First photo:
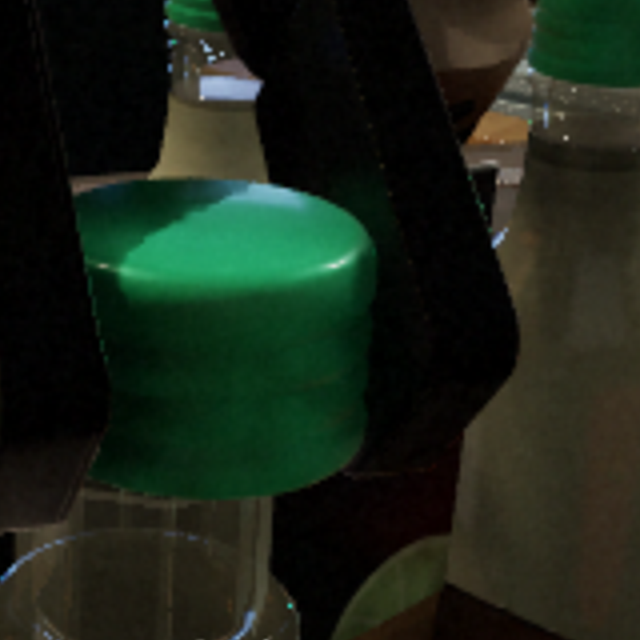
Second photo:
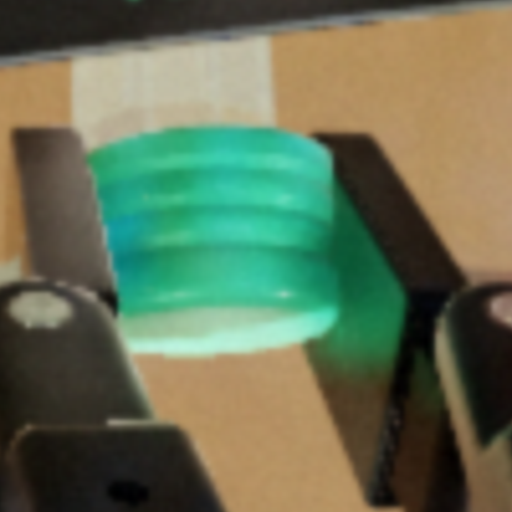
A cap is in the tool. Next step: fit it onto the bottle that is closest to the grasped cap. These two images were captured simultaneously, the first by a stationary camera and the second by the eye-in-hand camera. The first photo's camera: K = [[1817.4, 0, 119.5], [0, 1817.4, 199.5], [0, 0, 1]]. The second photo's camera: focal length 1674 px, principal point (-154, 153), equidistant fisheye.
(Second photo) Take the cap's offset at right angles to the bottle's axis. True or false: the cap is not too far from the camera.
False

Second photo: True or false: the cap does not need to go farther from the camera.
True

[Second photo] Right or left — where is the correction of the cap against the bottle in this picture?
Left

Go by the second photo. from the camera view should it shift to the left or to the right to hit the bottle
to the left

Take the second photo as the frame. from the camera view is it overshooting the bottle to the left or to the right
to the right
